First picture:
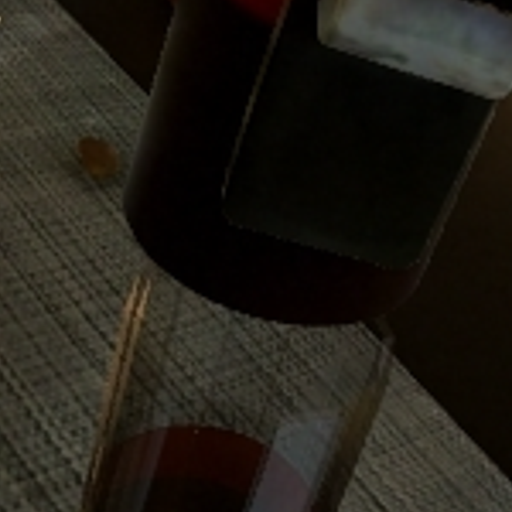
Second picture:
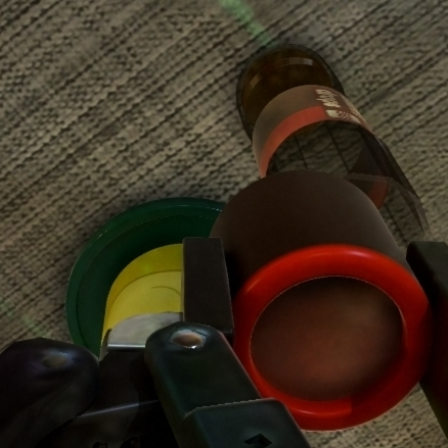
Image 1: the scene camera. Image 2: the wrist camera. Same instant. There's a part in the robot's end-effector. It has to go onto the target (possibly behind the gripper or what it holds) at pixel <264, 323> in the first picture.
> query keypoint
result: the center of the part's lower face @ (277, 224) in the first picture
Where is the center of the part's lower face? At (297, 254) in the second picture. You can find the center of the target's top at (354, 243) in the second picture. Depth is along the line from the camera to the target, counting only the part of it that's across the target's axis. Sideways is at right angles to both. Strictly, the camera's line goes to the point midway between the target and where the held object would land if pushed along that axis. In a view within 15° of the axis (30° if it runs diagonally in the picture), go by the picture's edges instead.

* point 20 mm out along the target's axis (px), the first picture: (304, 192)
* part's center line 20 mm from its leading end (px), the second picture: (310, 301)
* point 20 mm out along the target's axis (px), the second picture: (373, 289)
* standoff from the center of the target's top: 5.2 mm
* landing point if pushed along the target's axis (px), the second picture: (293, 243)
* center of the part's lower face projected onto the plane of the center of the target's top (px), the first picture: (268, 256)
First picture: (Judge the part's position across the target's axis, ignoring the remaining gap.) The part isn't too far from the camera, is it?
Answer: Yes, it is.
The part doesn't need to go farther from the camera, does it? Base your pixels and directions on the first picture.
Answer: No, it doesn't.
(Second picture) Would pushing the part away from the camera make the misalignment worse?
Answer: No
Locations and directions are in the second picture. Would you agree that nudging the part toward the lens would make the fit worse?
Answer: Yes
